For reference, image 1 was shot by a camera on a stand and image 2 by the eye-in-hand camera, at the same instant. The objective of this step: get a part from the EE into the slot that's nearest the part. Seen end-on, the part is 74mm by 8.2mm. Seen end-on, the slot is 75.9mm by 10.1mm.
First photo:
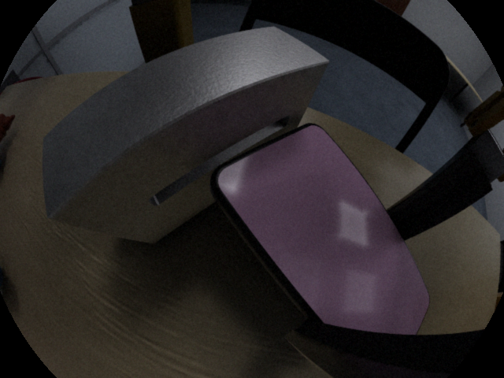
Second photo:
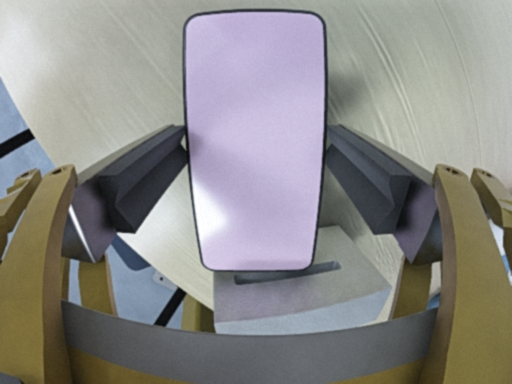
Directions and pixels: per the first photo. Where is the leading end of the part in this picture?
(268, 143)
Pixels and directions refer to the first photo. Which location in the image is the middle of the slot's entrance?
(226, 155)
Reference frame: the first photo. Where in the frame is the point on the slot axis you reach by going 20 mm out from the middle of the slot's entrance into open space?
(254, 191)
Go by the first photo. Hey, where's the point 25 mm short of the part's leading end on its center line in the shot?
(302, 183)
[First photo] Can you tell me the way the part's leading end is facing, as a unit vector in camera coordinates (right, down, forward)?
[-0.60, -0.78, 0.19]
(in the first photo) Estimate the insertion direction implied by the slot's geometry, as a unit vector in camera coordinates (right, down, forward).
[-0.60, -0.77, 0.21]
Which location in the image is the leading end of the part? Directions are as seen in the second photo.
(257, 269)
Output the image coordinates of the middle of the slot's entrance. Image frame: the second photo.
(290, 273)
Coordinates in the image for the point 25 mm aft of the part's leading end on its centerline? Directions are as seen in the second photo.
(256, 238)
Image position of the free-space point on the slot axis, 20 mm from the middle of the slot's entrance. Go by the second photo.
(292, 250)
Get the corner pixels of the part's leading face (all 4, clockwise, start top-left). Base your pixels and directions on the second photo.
(209, 265), (305, 264), (307, 272), (207, 272)
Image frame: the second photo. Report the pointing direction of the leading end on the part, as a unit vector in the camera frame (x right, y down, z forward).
[0.01, 0.94, 0.35]
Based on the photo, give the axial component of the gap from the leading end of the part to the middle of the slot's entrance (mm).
3.9
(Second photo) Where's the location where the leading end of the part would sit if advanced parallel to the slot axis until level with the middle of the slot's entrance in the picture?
(257, 273)
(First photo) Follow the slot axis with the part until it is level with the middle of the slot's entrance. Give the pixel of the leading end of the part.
(263, 137)
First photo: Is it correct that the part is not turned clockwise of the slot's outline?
No
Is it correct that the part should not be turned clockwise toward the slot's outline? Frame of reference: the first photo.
Yes
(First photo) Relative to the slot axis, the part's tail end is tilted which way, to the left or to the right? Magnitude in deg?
1 deg left
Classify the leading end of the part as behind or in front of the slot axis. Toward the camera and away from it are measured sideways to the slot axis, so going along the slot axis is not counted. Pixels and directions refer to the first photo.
behind
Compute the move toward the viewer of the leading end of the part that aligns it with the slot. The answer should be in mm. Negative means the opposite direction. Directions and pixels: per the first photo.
12.3
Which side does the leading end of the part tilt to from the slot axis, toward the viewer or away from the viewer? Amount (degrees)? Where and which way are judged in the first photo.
1 deg toward
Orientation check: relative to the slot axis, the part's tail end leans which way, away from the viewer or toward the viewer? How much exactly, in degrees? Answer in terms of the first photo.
1 deg away
